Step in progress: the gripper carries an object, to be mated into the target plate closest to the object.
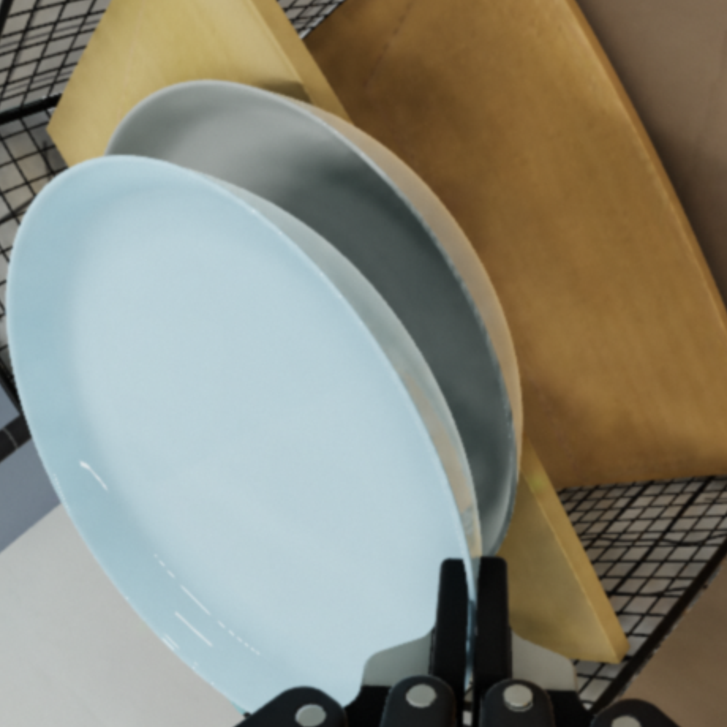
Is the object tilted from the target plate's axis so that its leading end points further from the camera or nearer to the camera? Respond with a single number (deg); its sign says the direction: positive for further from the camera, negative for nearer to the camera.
7
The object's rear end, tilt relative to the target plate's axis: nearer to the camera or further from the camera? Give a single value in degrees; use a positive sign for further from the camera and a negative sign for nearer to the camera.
-7
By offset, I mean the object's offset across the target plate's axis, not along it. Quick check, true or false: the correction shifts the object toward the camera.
False
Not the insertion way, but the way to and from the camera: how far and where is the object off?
8.9 mm too close to the camera
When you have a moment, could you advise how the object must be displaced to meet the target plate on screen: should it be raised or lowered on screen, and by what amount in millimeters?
Raised, 17.9 mm
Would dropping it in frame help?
No
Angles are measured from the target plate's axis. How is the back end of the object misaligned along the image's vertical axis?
Tilted up
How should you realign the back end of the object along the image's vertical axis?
Tilt it down
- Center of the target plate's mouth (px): (265, 368)
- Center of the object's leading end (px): (244, 456)
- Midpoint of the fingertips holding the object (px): (472, 591)
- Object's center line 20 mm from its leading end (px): (192, 491)
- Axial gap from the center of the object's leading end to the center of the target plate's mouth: 27.5 mm
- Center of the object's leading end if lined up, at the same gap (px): (198, 414)
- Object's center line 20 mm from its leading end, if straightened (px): (192, 497)
